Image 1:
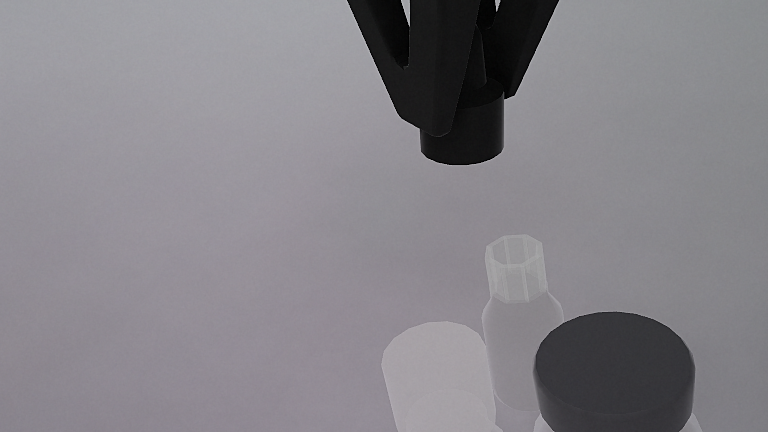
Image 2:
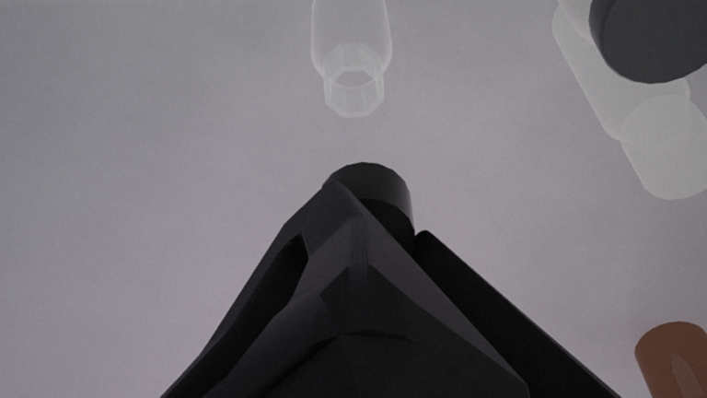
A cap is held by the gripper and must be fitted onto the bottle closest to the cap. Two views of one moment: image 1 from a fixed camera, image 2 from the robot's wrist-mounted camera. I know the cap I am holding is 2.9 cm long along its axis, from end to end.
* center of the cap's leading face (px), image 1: (462, 146)
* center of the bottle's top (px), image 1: (513, 250)
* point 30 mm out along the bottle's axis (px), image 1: (498, 137)
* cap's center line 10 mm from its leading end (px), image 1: (460, 104)
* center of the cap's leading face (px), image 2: (364, 202)
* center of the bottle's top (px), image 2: (354, 92)
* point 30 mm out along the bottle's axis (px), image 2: (359, 172)
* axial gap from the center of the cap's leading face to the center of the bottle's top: 29.0 mm
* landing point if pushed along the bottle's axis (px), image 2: (359, 123)
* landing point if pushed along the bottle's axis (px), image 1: (478, 253)
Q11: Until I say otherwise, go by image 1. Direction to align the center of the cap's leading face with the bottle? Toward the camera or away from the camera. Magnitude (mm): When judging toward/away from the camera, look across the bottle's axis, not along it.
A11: toward, 0.6 mm
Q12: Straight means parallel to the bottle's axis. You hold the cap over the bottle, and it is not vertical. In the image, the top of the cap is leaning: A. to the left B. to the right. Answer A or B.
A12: B
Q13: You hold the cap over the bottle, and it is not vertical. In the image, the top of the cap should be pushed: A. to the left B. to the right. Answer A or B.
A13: A
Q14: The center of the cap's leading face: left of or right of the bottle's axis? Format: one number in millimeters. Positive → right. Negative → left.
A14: -8.1
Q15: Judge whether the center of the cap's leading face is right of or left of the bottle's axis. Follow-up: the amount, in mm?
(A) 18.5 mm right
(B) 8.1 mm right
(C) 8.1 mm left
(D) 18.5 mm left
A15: C
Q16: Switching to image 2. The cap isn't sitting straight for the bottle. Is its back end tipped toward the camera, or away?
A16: Toward
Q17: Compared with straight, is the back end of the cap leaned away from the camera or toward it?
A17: Toward the camera
